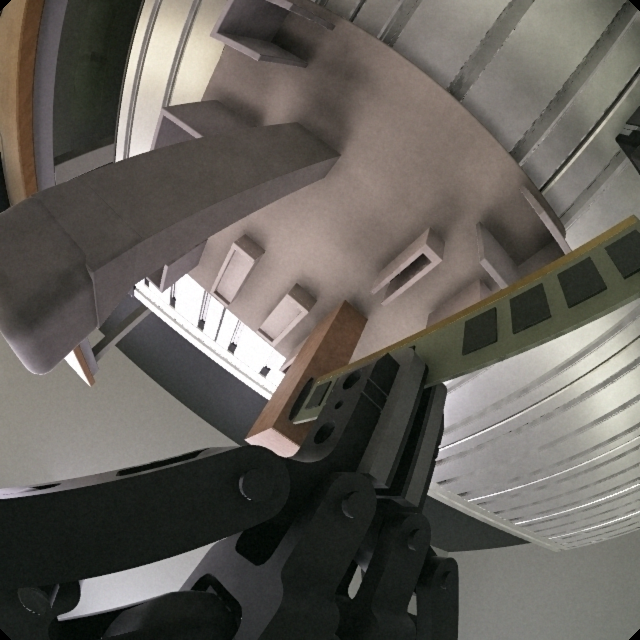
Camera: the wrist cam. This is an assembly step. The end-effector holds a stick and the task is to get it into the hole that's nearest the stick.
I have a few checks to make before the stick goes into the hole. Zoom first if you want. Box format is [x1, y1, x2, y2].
[170, 210, 470, 510]
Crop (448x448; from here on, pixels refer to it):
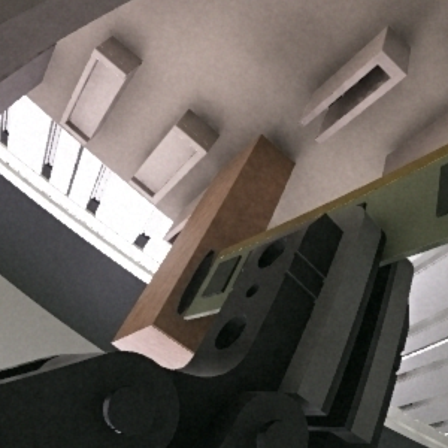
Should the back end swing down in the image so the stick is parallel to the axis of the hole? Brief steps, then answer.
Leading end at (204, 284)
50 mm back along its center line: (332, 236)
If it were straight, that would be at (322, 216)
The difference has a component of 22.5 px down in the image
At about 4.68 px/mm, that's 22.5 / 4.68 = 4.8 mm
Its back end leans asin(4.8 / 50) = 6° that way, so its leading end points up in the image
Answer: no
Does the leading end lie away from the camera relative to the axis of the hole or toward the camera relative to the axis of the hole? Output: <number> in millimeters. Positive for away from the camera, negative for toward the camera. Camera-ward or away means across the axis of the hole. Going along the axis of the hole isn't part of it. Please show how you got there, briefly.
Leading end at (204, 284), hole at (196, 280)
Gap along the axis ≈ 8.3 mm
Pushed straight in, it lands at (190, 291)
Its miss has a component of 10.2 px toward the camera
Scale that way ≈ 2.7 px/mm
Offset = 10.2 / 2.7 = 3.8 mm
Answer: -3.8
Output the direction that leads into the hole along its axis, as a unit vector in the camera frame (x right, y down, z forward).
[-0.53, 0.48, 0.70]
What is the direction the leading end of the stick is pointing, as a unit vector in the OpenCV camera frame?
[-0.57, 0.39, 0.72]
